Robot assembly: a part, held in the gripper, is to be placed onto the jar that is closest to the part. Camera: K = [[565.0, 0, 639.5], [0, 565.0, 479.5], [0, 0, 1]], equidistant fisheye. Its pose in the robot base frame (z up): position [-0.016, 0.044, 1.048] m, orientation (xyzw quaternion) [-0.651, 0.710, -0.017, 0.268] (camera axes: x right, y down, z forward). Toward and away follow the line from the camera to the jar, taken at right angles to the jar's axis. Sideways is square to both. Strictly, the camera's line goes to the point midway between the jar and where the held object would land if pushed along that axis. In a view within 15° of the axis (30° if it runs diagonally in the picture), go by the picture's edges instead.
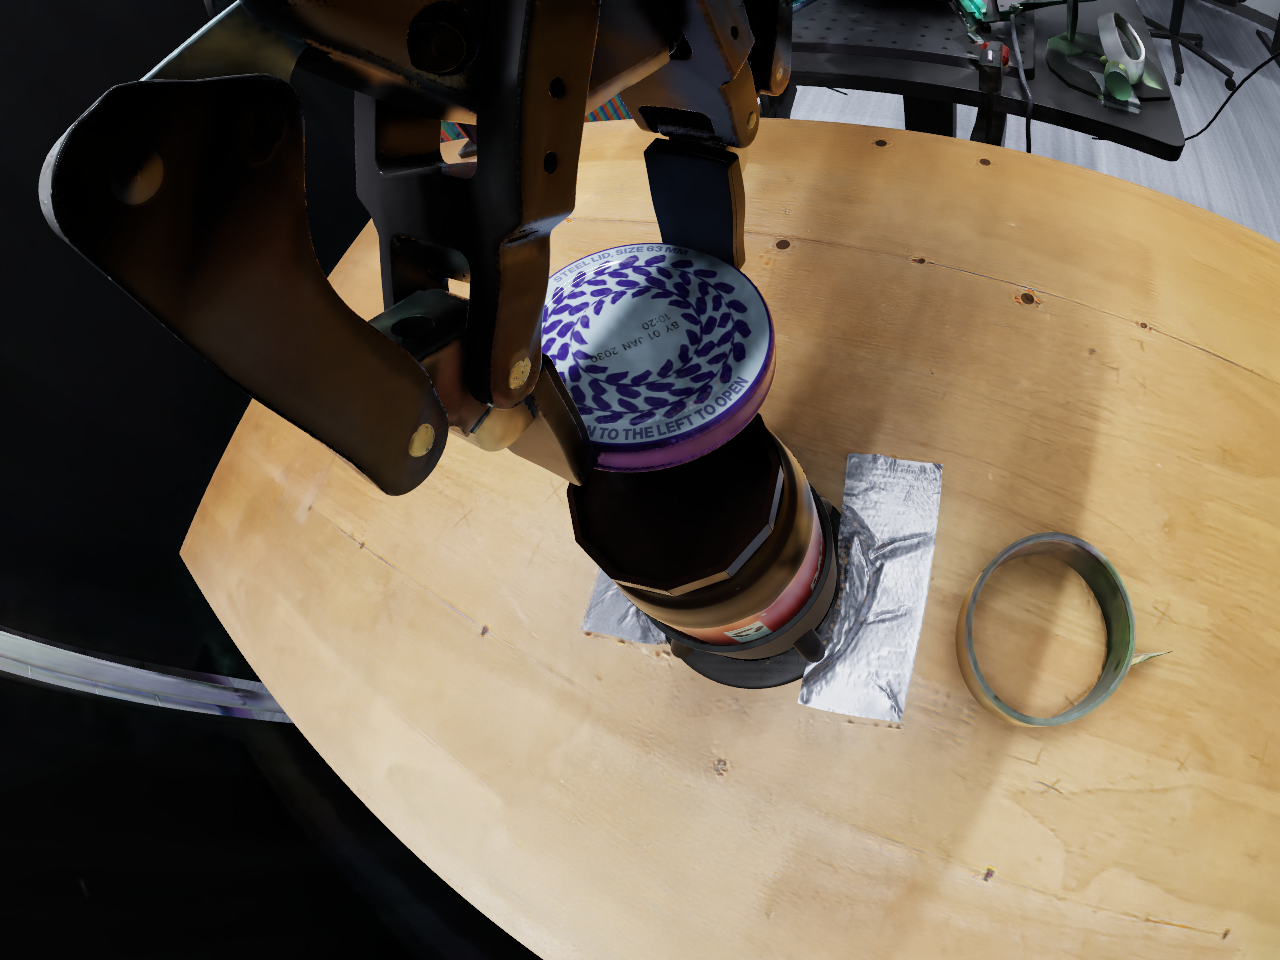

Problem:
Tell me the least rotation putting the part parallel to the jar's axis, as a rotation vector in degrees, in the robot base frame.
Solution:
[-13, -3, 0]
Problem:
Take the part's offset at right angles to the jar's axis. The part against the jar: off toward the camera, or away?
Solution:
away
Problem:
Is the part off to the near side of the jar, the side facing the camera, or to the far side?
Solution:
far
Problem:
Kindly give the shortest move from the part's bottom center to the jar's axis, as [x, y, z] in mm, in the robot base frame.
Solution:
[-22.8, 2.4, 0.0]
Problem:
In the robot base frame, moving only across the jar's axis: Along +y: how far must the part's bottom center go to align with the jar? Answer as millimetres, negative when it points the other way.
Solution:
+2
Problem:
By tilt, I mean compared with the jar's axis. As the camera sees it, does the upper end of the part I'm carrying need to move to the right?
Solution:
No
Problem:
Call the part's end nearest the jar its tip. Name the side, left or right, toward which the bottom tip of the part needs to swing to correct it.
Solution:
right
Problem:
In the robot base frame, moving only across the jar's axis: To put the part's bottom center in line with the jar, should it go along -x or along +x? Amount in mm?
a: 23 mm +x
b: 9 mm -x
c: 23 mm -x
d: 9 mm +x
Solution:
c
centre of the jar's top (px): (667, 478)
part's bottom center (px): (640, 353)
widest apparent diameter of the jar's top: 222 px
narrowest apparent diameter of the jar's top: 194 px
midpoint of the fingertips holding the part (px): (641, 364)
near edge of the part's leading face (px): (713, 452)
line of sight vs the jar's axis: 29°
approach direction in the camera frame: [0.36, 0.37, 0.86]
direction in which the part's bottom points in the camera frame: [0.13, 0.45, 0.88]
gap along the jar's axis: 26 mm
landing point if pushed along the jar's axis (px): (672, 403)
